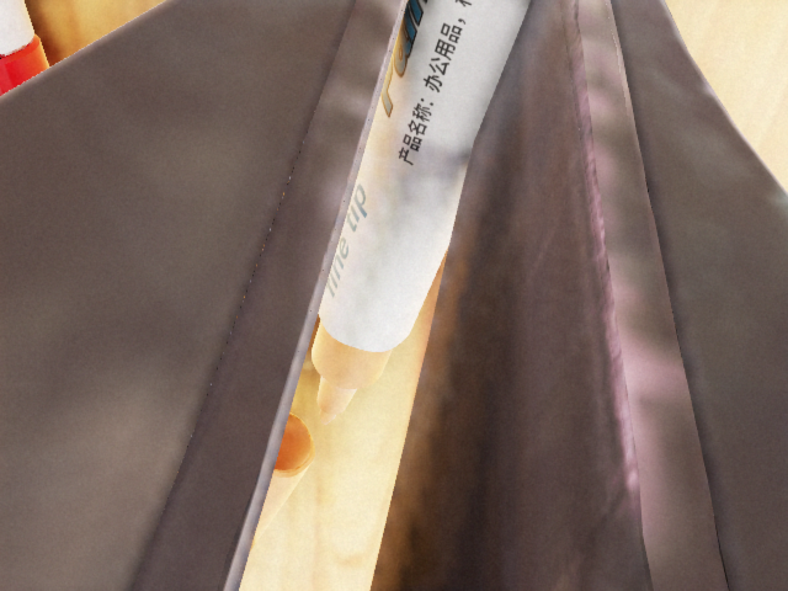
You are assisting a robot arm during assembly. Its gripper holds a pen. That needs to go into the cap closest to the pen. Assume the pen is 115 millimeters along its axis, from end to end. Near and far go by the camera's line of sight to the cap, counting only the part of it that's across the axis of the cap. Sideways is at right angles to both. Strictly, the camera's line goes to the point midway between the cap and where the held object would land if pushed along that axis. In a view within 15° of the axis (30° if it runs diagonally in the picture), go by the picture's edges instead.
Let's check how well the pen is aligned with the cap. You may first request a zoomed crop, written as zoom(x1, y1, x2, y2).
zoom(190, 280, 470, 560)
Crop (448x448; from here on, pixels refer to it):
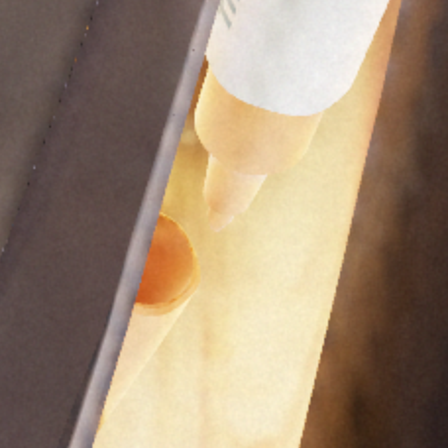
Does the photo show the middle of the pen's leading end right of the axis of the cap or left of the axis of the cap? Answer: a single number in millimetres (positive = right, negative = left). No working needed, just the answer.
+5
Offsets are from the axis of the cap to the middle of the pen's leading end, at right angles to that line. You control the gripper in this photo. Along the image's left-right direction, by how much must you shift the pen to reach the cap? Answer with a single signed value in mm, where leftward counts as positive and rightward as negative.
+5 mm
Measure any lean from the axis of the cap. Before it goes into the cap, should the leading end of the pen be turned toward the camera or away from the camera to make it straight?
toward
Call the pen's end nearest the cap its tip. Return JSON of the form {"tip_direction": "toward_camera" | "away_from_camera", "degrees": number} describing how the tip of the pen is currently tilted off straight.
{"tip_direction": "away_from_camera", "degrees": 6}
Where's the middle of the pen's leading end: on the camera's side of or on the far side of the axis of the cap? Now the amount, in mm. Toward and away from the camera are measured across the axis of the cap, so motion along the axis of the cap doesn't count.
4 mm to the far side
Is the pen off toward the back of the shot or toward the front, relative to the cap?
Toward the back
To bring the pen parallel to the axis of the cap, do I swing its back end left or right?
right
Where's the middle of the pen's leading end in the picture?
[215, 227]
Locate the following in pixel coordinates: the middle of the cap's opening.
[139, 254]
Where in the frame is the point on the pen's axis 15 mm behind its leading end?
[252, 126]
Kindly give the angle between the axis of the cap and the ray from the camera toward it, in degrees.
40
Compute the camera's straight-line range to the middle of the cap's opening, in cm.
12.5 cm
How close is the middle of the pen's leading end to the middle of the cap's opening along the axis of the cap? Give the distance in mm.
5 mm
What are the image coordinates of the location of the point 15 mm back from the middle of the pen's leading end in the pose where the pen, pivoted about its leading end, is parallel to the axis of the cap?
[280, 126]
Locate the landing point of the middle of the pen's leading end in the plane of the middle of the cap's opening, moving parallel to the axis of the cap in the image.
[197, 255]
